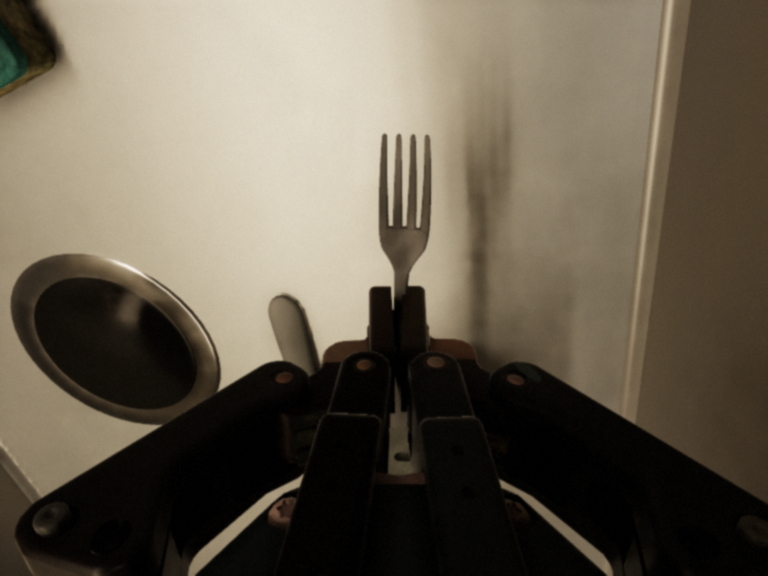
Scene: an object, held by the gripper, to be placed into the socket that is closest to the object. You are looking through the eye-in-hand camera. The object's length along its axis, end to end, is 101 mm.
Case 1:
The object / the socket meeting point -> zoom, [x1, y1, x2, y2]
[330, 370, 440, 480]
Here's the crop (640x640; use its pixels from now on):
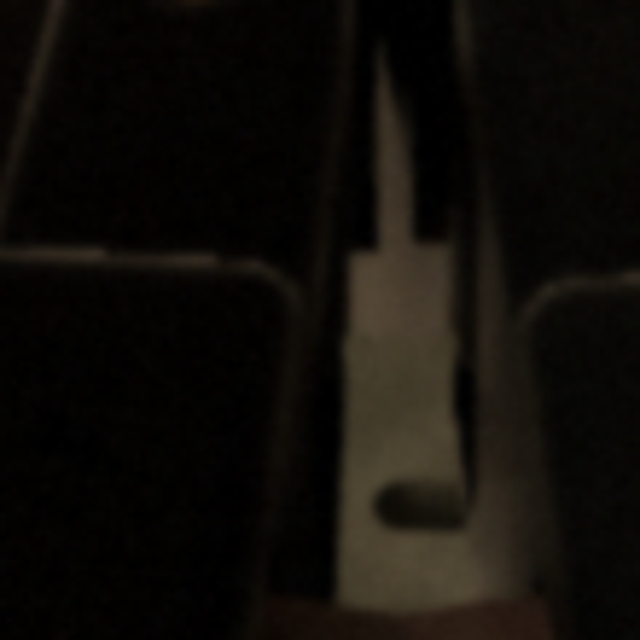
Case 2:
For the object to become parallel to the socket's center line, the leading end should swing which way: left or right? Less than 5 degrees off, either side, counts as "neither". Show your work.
Leading end at (400, 332)
10 mm back along its center line: (402, 203)
If it were straight, that would be at (375, 211)
The difference has a component of 28.0 px right
At about 16.91 px/mm, that's 28.0 / 16.91 = 1.7 mm
Its back end leans asin(1.7 / 10) = 10° that way, so its leading end points left
=> Right
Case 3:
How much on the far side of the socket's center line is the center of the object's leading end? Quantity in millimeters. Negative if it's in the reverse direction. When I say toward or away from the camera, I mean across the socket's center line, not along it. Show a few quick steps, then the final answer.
Leading end at (400, 332), socket at (435, 505)
Gap along the axis ≈ 12.2 mm
Pushed straight in, it lands at (427, 470)
Its miss has a component of 36.4 px farther from the camera
Scale that way ≈ 12.6 px/mm
Offset = 36.4 / 12.6 = 2.9 mm
=> 2.9
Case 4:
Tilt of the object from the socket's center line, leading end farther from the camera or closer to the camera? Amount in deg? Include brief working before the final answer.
Leading end at (400, 332)
10 mm back along its center line: (402, 203)
If it were straight, that would be at (375, 211)
The difference has a component of 4.8 px farther from the camera
At about 11.9 px/mm, that's 4.8 / 11.9 = 0.4 mm
Its back end leans asin(0.4 / 10) = 2° that way, so its leading end points closer to the camera
=> Closer, 2 degrees
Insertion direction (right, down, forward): [0.16, 0.85, 0.50]
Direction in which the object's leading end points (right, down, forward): [0.00, 0.89, 0.46]
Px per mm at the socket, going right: 16.1
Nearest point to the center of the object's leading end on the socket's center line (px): (407, 367)
